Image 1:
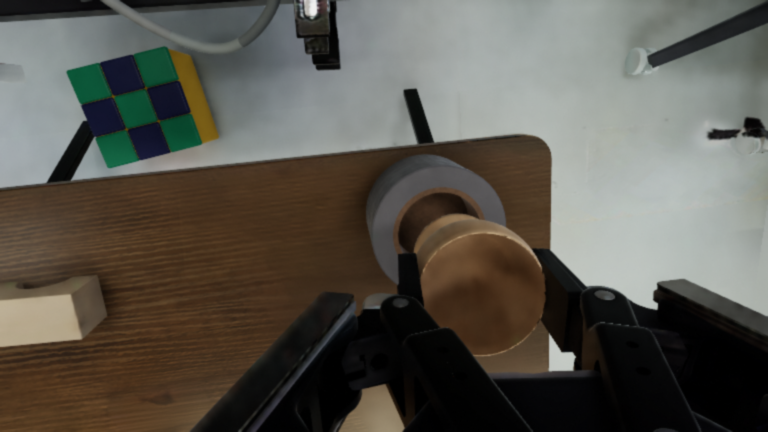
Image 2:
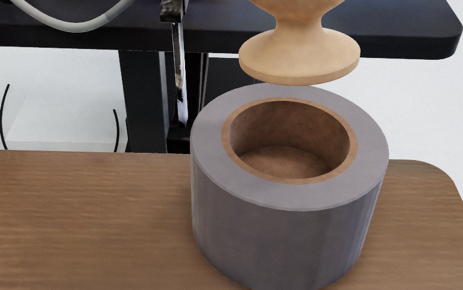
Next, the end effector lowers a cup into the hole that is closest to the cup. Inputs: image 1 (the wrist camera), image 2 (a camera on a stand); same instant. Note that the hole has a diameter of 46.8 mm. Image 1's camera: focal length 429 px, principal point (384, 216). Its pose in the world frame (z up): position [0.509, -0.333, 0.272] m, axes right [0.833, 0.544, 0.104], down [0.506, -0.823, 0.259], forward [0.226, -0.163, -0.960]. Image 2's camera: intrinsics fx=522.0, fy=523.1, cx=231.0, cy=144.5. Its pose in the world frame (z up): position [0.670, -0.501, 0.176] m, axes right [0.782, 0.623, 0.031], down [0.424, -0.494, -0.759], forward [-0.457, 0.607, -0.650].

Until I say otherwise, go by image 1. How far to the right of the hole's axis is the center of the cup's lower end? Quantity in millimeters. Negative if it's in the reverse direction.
-0.2

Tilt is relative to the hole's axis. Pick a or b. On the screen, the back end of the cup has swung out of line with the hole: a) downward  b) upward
b

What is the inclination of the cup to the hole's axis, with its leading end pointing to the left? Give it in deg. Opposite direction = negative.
-7
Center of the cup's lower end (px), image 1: (455, 255)
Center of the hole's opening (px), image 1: (440, 233)
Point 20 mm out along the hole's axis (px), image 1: (449, 245)
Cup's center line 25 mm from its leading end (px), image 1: (465, 269)
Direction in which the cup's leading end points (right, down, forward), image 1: [0.01, -0.15, 0.99]
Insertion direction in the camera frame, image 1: [-0.10, -0.26, 0.96]
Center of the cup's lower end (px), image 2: (298, 59)
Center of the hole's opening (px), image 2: (288, 136)
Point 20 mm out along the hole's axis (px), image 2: (294, 93)
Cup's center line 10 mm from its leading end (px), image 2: (298, 31)
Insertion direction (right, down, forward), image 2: [-0.03, 0.76, 0.65]
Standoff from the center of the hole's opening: 34.3 mm
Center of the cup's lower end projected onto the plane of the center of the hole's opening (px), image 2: (288, 136)
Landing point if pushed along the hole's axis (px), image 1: (439, 234)
